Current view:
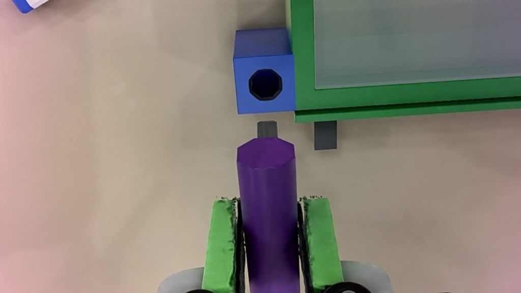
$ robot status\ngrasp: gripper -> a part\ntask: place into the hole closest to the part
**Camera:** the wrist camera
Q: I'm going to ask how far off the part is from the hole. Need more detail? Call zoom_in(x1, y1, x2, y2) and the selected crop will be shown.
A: zoom_in(180, 0, 340, 160)
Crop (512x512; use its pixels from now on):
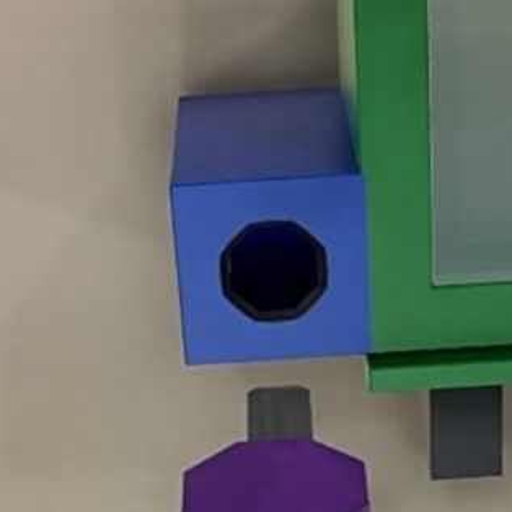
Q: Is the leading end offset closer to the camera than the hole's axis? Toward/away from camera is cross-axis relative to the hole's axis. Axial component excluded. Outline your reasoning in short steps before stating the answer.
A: Leading end at (278, 406), hole at (273, 272)
Gap along the axis ≈ 34.9 mm
Pushed straight in, it lands at (272, 306)
Its miss has a component of 34.2 px farther from the camera
Scale that way ≈ 6.43 px/mm
Offset = 34.2 / 6.43 = 5.3 mm
Answer: no
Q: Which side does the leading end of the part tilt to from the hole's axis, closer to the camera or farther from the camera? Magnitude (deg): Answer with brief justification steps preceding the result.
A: Leading end at (278, 406)
20 mm back along its center line: (282, 488)
If it were straight, that would be at (283, 477)
The difference has a component of 10.9 px farther from the camera
At about 7.51 px/mm, that's 10.9 / 7.51 = 1.5 mm
Its tail end leans asin(1.5 / 20) = 4° that way, so its leading end points closer to the camera
Answer: closer, 4°
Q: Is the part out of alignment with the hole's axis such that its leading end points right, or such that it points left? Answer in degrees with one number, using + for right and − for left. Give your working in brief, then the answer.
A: Leading end at (278, 406)
20 mm back along its center line: (282, 488)
If it were straight, that would be at (283, 477)
The difference has a component of 1.4 px left
At about 8.5 px/mm, that's 1.4 / 8.5 = 0.2 mm
Its tail end leans asin(0.2 / 20) = 1° that way, so its leading end points right
Answer: +1
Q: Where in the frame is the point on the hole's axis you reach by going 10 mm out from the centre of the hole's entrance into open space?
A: (275, 297)
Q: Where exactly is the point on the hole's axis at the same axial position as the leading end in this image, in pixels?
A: (280, 368)
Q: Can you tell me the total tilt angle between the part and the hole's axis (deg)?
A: 4°
